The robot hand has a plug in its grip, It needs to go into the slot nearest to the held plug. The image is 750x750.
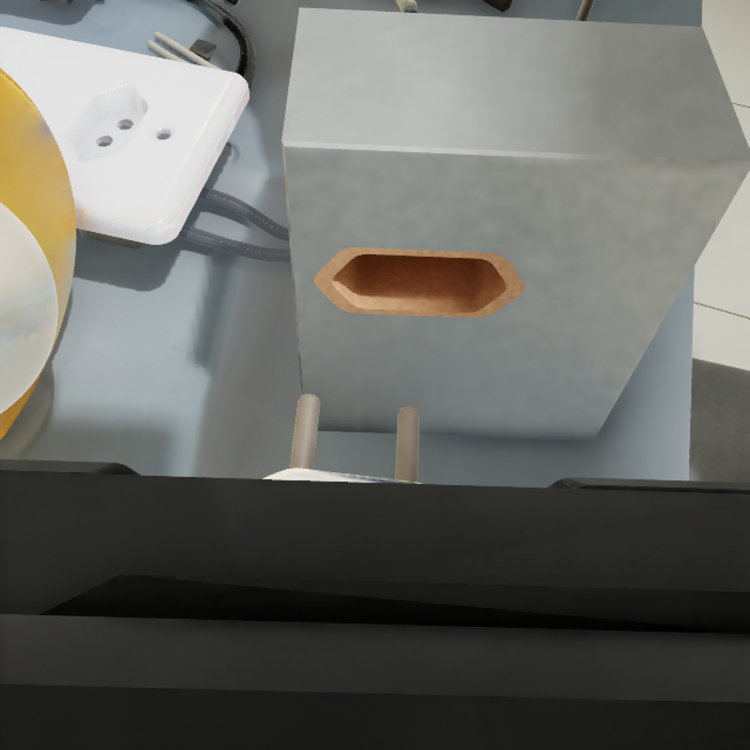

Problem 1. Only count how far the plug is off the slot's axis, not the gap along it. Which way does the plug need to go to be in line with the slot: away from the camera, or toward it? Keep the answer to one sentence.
It needs to go away from the camera.

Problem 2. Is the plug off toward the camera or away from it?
toward

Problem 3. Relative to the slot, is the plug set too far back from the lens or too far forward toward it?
Too far forward toward the lens, 1 mm.

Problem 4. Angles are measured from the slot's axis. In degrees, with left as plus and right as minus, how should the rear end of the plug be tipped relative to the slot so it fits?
-1.9°

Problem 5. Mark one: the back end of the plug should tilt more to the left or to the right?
right

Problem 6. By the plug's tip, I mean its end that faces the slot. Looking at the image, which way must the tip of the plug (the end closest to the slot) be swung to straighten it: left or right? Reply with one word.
left

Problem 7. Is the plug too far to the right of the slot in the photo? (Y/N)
N
